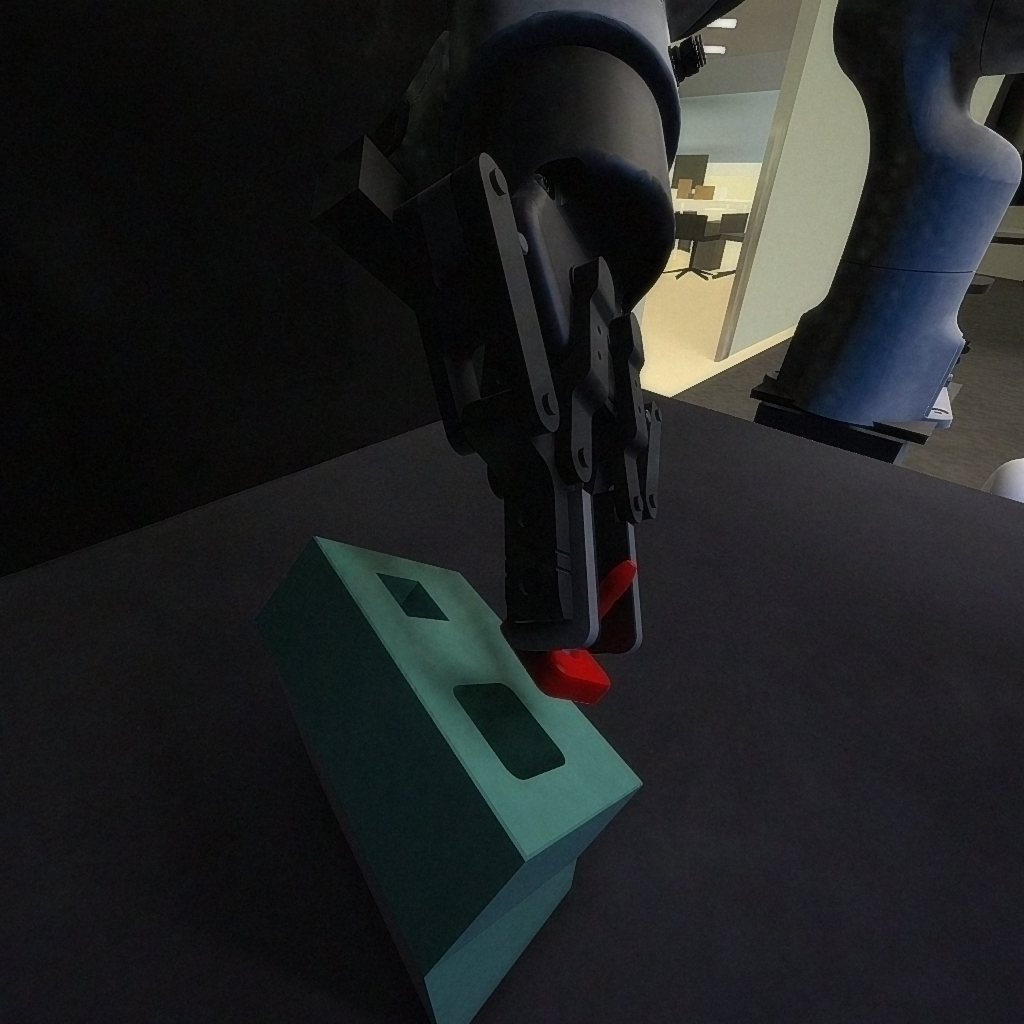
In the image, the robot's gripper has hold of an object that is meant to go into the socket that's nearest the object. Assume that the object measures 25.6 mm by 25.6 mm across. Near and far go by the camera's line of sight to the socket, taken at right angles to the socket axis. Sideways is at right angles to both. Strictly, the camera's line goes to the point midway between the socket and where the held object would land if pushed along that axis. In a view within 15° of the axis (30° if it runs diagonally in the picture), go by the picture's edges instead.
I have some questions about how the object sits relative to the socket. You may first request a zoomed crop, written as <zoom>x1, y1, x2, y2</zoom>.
<zoom>370, 490, 740, 860</zoom>
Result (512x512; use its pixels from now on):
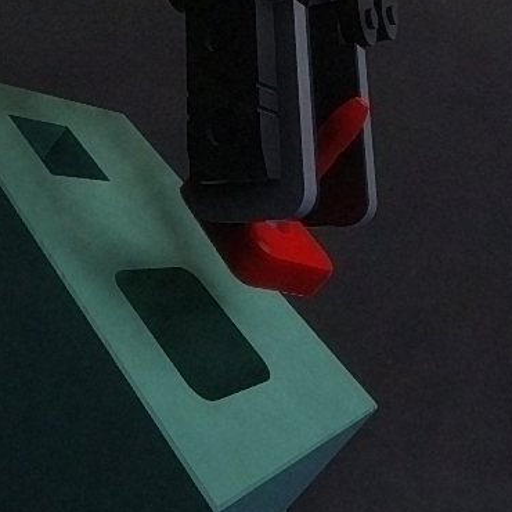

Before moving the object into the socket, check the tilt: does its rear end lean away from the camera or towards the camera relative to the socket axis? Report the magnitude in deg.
Towards, 1°

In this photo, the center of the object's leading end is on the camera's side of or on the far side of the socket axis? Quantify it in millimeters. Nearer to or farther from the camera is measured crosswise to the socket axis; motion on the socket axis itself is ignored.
Far side, 1.5 mm

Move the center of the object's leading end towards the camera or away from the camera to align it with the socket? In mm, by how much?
Towards, 1.5 mm

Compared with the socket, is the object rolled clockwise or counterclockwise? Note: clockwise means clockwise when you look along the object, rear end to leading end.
Clockwise

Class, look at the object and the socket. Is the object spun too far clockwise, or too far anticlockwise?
clockwise

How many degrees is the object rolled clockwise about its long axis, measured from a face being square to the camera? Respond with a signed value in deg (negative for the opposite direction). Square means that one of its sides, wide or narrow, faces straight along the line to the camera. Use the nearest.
32

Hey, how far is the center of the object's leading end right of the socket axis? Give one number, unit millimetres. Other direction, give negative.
-2.7

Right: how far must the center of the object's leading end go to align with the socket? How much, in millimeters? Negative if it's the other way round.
2.7

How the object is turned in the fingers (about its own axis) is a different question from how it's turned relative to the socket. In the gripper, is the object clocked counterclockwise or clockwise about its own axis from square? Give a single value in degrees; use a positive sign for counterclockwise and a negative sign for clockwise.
-11

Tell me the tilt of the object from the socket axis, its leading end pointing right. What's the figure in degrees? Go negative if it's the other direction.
-1

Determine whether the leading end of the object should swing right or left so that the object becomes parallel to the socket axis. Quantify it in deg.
Right, 1°

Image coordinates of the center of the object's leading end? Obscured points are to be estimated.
(243, 243)

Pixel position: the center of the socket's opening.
(194, 325)

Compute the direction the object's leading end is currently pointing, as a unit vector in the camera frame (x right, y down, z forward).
[-0.61, 0.78, 0.16]

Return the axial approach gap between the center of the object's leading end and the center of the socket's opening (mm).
18.5 mm

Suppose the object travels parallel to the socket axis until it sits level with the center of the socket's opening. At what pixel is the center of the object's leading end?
(186, 313)
